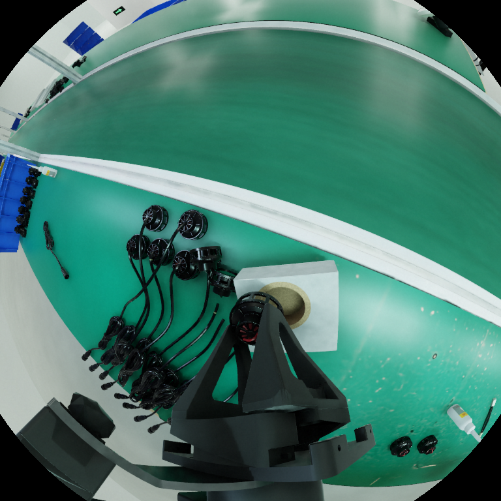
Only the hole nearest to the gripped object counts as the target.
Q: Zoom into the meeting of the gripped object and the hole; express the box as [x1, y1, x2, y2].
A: [190, 230, 350, 390]
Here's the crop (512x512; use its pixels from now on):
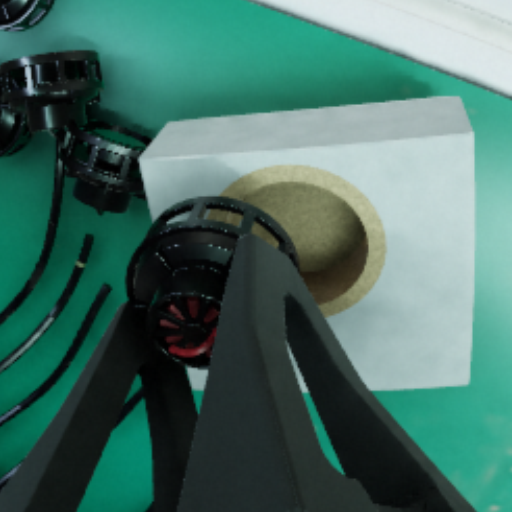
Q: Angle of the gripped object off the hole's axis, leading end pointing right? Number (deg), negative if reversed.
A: -1
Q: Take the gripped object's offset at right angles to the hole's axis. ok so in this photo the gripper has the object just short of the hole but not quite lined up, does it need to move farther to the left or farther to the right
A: farther to the right
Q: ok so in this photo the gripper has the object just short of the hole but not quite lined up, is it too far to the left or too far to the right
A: too far to the left
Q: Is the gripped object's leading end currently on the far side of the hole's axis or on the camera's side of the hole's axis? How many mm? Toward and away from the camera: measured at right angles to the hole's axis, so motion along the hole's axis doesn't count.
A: Camera's side, 3.5 mm
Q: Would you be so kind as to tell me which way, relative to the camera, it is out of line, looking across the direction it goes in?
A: Toward the camera
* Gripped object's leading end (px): x=220, y=264
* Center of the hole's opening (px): x=293, y=248
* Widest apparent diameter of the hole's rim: 147 px
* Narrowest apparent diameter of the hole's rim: 124 px
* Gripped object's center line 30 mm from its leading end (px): x=190, y=345
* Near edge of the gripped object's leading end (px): x=239, y=199
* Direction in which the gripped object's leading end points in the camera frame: [0.24, -0.30, 0.92]
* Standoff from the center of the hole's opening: 22.4 mm
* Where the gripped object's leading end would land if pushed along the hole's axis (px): x=238, y=220
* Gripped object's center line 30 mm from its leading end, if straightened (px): x=188, y=342
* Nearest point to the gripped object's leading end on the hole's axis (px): x=282, y=295
